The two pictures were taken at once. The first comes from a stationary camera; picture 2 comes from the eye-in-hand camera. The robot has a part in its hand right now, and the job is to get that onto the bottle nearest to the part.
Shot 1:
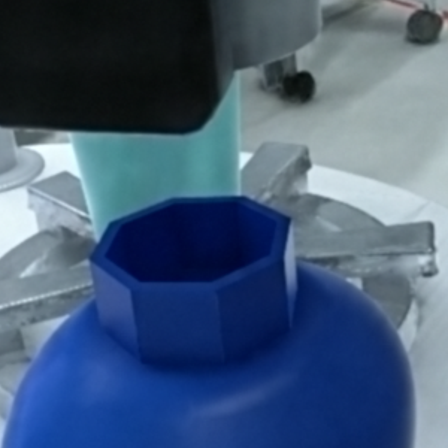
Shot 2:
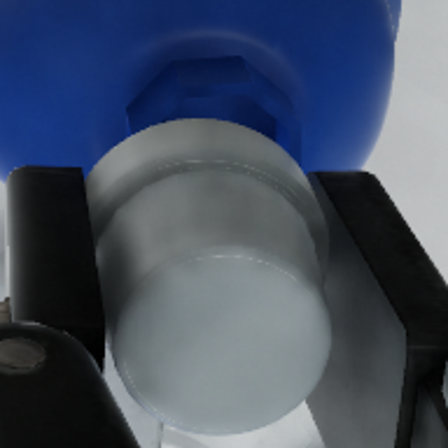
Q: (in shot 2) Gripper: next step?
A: Shift the part 4.8 mm right and 2.3 mm away from the camera. Then slide it straight on.
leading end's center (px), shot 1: (188, 38)
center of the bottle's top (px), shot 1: (191, 239)
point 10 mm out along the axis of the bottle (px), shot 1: (179, 144)
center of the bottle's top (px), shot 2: (217, 161)
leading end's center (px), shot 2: (192, 232)
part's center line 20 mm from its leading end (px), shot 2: (216, 326)
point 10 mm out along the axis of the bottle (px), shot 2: (232, 200)
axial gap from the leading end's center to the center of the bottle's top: 18.5 mm
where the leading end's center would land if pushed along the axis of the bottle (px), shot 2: (169, 157)
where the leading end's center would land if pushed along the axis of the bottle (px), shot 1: (209, 213)

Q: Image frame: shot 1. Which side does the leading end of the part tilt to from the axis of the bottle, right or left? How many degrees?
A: left, 2°

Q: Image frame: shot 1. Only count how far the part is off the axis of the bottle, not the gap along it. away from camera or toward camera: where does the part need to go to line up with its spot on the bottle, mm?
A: toward camera, 4.9 mm

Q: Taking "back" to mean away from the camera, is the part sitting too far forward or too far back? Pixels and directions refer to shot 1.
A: too far back
